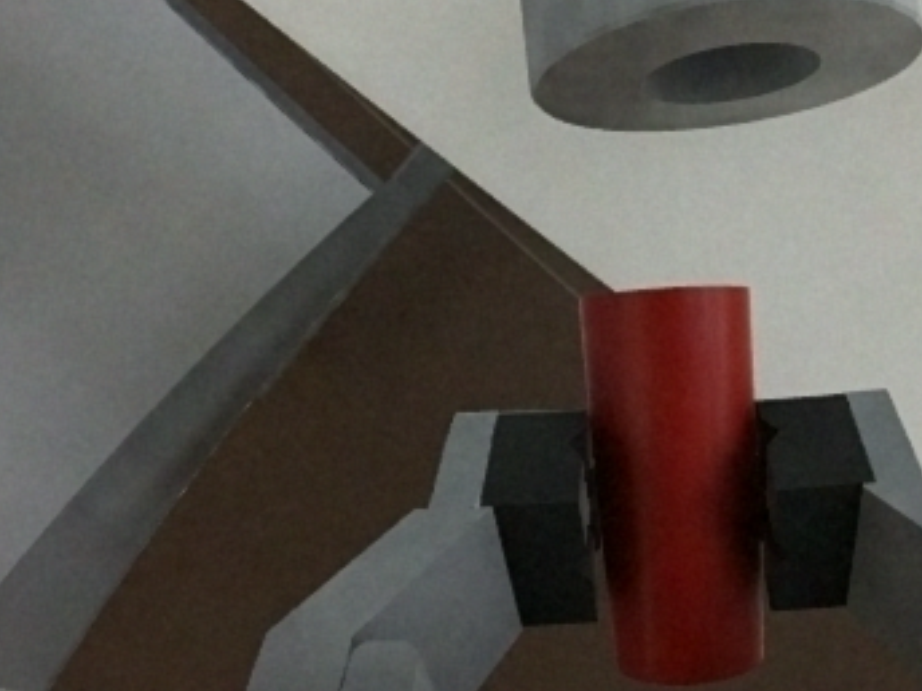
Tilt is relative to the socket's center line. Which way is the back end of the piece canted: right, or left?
It's canted left.

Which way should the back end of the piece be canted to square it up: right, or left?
It should be canted right.

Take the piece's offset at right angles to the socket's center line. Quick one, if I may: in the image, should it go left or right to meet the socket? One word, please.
right
